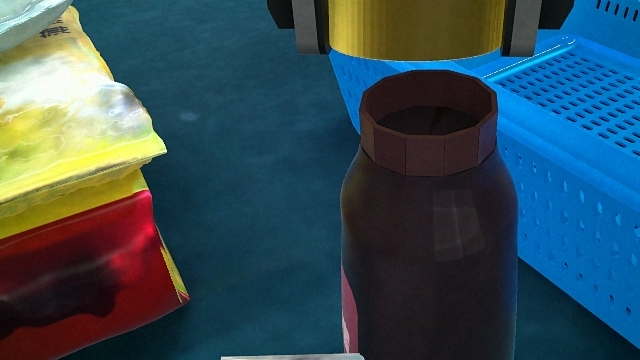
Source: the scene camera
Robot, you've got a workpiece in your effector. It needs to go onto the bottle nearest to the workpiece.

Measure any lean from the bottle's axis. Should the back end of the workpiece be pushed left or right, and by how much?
Left, 1.9°
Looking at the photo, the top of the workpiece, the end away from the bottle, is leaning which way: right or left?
right
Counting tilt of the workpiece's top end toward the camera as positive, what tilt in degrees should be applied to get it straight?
13.9°
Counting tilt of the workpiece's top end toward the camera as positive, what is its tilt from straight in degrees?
-13.9°
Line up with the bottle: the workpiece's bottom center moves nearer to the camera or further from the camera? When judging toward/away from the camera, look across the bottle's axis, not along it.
Nearer
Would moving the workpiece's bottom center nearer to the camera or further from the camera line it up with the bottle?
Nearer
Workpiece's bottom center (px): (414, 42)
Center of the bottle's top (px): (428, 101)
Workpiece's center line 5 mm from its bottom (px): (414, 21)
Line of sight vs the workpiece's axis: 78.6°
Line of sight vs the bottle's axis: 59.6°
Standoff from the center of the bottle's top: 14.8 mm
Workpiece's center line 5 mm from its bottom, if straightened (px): (414, 22)
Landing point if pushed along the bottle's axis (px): (414, 97)
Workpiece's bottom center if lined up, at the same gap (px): (428, 46)
